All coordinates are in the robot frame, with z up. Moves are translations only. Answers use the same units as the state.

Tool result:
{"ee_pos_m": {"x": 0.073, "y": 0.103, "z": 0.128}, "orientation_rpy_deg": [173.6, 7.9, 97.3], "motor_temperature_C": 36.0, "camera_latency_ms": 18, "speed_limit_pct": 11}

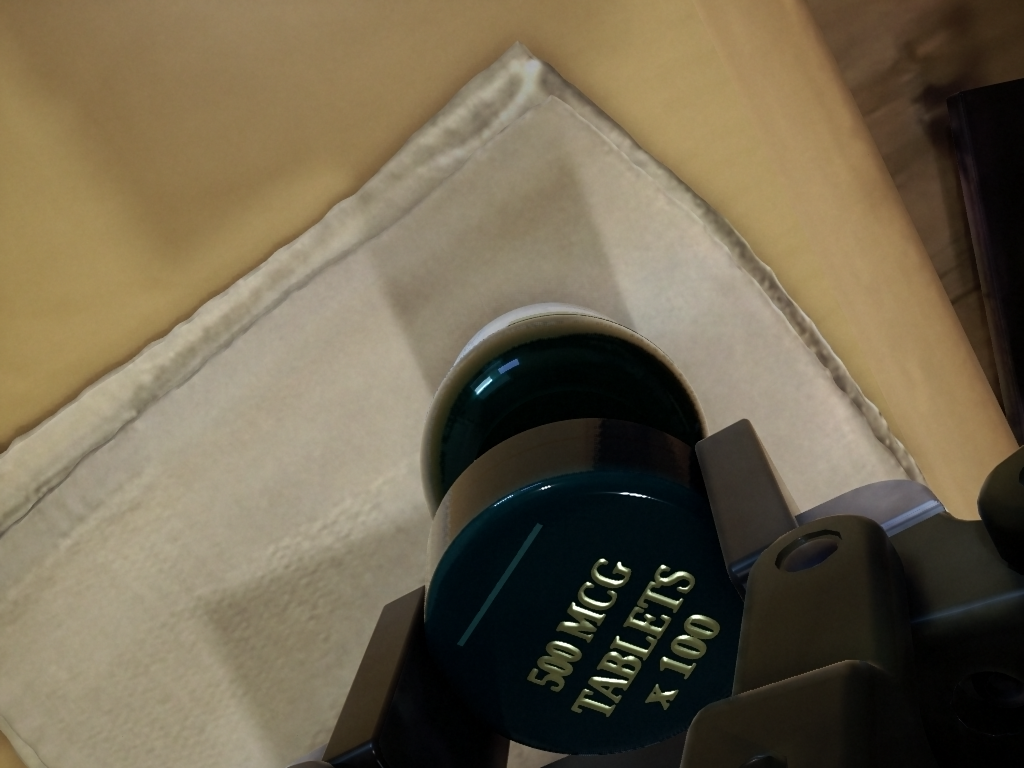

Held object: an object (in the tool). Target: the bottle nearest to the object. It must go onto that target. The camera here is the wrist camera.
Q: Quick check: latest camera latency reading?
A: 18 ms
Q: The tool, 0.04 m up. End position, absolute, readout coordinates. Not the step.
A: {"x": 0.073, "y": 0.103, "z": 0.168}
